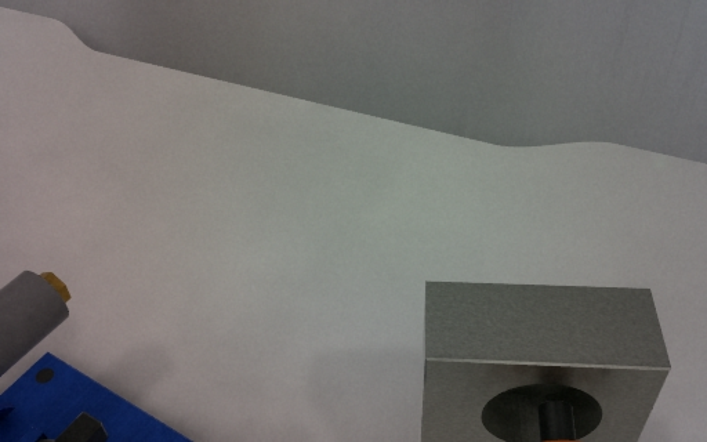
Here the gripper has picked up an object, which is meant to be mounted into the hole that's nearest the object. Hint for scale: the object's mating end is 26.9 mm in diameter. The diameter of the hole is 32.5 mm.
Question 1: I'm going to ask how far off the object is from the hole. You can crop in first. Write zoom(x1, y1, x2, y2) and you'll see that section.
zoom(410, 152, 700, 442)
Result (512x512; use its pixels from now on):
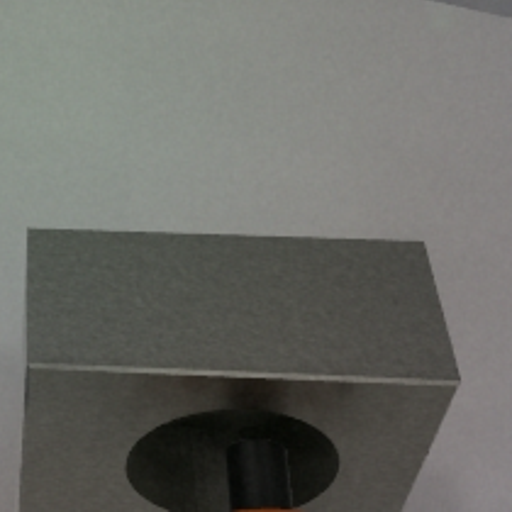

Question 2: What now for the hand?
Tilt the object's tail end 12 degrees towards the camera, pivoting on its leading end. Move the object 3.9 mm left and 7.7 mm away from the camera. Then guide it straight in.

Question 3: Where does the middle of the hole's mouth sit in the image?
(231, 467)

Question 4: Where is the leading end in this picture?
(254, 447)

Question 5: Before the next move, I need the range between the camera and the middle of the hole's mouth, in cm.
22.0 cm

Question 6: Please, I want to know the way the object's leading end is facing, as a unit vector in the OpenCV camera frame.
[0.05, -0.83, 0.55]

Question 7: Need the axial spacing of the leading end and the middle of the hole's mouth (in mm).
1.5

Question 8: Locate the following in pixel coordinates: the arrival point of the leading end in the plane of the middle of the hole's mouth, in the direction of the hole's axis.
(253, 439)

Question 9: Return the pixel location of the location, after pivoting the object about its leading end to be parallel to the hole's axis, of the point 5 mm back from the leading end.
(258, 477)

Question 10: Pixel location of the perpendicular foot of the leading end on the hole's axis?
(232, 476)
